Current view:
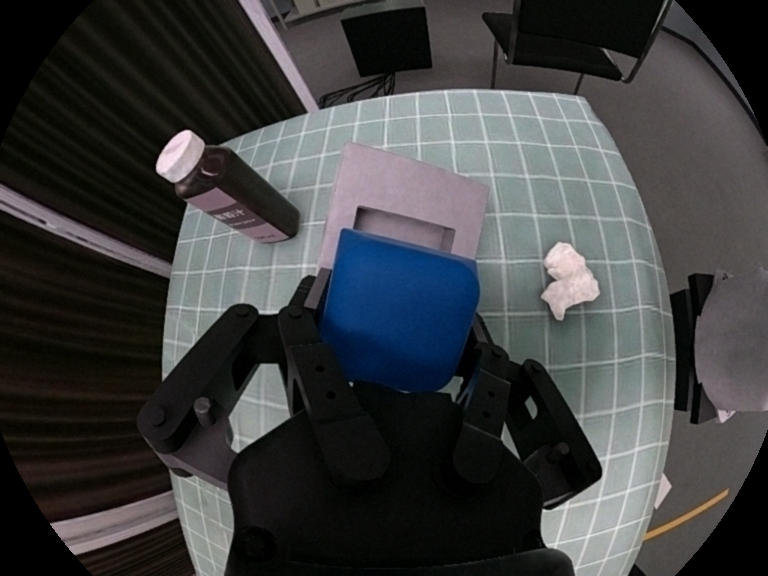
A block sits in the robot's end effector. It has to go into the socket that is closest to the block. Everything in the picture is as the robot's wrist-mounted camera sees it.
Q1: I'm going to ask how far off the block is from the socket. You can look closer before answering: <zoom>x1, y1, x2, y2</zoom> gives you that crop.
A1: <zoom>270, 160, 510, 400</zoom>
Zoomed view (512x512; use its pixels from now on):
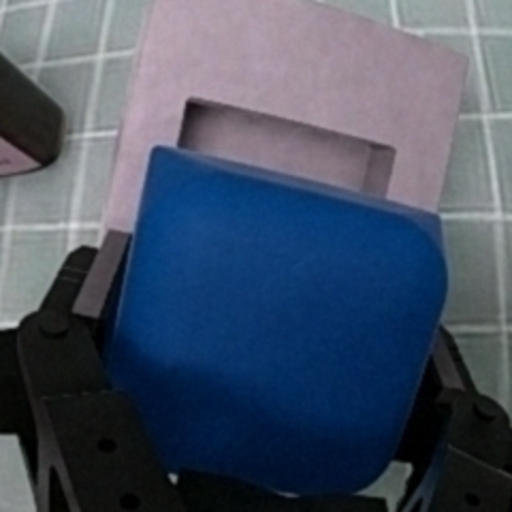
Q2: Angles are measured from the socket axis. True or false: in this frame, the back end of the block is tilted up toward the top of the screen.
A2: True
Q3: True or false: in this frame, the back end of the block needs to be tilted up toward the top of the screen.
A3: False
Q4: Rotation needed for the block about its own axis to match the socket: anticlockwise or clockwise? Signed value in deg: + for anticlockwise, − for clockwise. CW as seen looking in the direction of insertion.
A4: +1
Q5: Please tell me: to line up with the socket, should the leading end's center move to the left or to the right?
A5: right
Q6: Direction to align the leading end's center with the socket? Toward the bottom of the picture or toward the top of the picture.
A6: up
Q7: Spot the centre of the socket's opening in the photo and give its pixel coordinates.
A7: (275, 234)
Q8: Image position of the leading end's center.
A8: (253, 287)
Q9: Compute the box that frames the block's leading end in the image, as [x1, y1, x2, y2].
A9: [116, 144, 393, 413]
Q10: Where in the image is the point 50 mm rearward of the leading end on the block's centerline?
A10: (275, 347)
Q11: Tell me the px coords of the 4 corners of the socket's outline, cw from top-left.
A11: (187, 95), (397, 148), (348, 352), (142, 328)
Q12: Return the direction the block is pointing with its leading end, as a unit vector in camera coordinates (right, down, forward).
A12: [-0.07, -0.20, 0.98]
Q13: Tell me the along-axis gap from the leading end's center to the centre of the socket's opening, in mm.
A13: 18.7 mm
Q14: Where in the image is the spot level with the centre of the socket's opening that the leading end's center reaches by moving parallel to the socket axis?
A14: (235, 271)
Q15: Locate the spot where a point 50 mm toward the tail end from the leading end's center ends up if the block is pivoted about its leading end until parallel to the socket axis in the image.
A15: (326, 351)
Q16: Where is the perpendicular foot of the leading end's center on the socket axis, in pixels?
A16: (297, 245)
